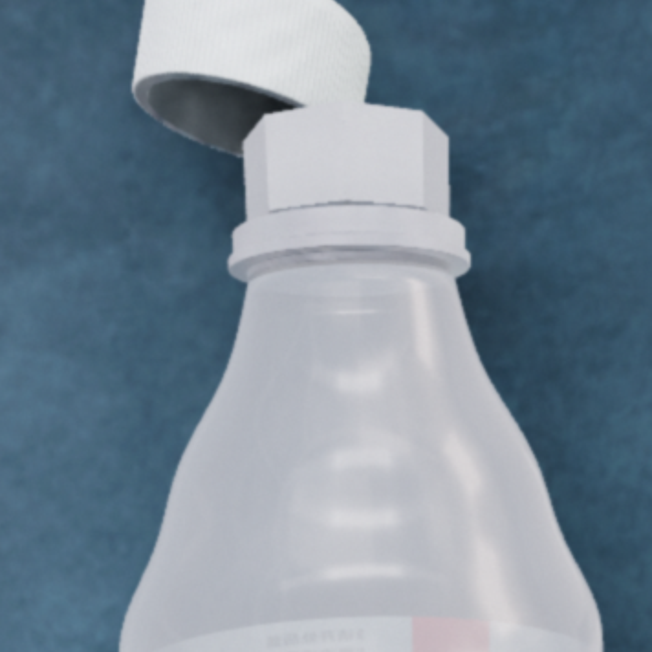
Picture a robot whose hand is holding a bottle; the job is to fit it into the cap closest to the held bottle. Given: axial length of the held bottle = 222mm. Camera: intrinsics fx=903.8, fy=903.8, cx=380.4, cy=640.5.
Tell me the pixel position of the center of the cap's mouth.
(246, 125)

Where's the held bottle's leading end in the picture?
(345, 138)

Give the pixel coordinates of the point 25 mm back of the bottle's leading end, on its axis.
(351, 341)

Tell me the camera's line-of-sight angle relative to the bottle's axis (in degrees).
73°

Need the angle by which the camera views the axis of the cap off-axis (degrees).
73°

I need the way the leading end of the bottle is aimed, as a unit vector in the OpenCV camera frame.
[-0.02, -0.98, -0.21]

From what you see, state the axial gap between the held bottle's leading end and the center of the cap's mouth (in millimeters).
3.0 mm

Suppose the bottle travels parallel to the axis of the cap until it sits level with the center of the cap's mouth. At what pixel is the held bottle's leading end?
(350, 113)

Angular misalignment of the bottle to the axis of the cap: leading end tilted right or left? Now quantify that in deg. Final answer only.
Left, 13°

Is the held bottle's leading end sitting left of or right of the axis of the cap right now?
Right

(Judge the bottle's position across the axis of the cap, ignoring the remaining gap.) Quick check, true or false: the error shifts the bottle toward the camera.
True
